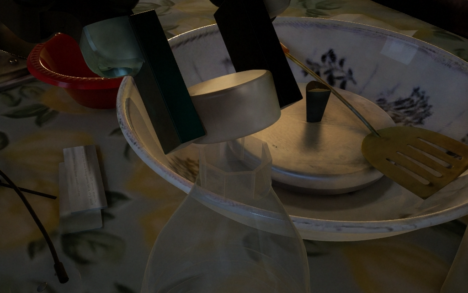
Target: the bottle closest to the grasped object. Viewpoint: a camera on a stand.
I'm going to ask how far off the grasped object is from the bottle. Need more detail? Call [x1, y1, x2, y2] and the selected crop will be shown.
[110, 40, 310, 240]
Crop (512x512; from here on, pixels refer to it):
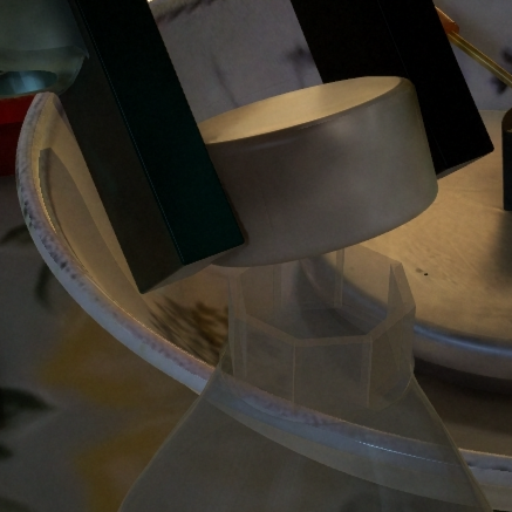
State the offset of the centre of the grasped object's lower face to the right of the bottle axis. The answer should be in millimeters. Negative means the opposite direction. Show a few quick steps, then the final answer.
Bottom at (319, 226), bottle at (320, 289)
Gap along the axis ≈ 10.7 mm
Pushed straight on, it lands at (316, 302)
Its miss has a component of 3.2 px to the left
Scale that way ≈ 8.4 px/mm
Offset = 3.2 / 8.4 = 0.4 mm
=> -0.4
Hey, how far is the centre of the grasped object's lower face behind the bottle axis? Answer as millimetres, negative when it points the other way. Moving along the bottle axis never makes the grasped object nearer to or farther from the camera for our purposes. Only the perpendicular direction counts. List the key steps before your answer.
Bottom at (319, 226), bottle at (320, 289)
Gap along the axis ≈ 10.7 mm
Pushed straight on, it lands at (316, 302)
Its miss has a component of 13.2 px toward the viewer
Scale that way ≈ 4.98 px/mm
Offset = 13.2 / 4.98 = 2.7 mm
=> -2.7
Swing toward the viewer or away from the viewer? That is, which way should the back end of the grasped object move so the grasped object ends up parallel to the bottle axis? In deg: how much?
19° toward
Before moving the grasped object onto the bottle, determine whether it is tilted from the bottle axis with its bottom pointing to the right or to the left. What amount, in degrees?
17° right
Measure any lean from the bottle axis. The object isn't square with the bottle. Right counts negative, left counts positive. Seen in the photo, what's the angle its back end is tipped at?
17°
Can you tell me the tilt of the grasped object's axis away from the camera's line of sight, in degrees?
77
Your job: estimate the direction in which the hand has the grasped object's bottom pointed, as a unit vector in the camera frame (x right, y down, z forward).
[0.26, 0.93, 0.26]
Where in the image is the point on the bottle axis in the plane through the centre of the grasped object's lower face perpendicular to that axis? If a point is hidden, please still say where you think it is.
(323, 214)
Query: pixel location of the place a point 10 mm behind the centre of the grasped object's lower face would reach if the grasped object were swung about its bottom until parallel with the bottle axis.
(322, 150)
